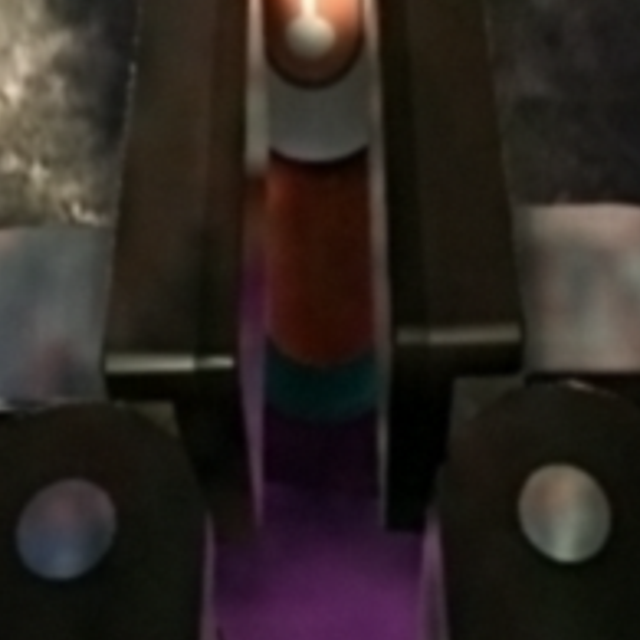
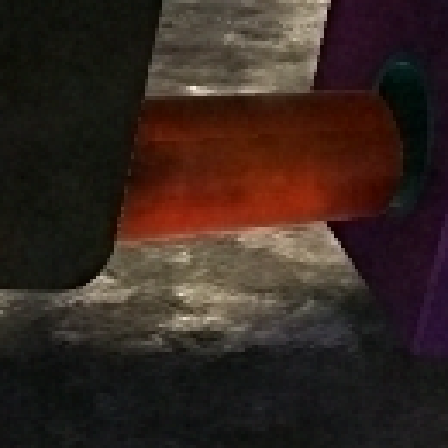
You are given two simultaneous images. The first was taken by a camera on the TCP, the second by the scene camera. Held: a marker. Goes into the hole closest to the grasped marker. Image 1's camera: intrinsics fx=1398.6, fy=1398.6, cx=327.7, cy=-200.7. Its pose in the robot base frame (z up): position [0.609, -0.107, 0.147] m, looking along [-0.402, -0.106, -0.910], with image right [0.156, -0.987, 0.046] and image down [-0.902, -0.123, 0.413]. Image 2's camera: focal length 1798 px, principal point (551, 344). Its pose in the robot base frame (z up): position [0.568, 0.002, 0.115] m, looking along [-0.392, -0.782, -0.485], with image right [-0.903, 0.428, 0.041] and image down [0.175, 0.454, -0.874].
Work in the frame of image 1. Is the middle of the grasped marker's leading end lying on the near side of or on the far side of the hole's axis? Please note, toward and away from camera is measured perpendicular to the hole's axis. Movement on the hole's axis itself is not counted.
Far side
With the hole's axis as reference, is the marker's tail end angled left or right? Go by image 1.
Left
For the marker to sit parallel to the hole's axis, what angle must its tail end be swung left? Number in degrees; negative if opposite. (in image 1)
-11
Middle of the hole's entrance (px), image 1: (317, 347)
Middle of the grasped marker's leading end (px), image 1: (324, 315)
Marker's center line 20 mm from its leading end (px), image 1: (318, 147)
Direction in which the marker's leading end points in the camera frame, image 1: [0.02, 0.84, 0.54]
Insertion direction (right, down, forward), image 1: [-0.16, 0.80, 0.57]
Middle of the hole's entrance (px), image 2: (398, 134)
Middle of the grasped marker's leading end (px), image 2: (370, 152)
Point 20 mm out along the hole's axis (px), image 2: (153, 118)
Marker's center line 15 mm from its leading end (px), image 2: (199, 165)
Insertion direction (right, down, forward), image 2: [0.88, 0.00, 0.48]
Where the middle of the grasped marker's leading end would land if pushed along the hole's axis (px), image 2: (392, 153)
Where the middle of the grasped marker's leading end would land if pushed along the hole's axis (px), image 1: (320, 329)
